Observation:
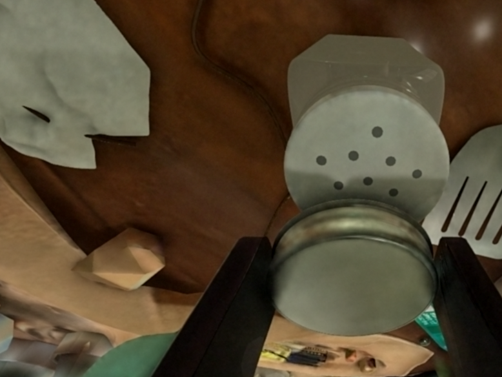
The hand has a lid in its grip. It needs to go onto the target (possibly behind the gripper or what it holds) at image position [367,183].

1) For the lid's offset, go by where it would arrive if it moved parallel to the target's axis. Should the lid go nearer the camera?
Yes
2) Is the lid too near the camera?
No
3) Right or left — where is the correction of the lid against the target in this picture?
Right
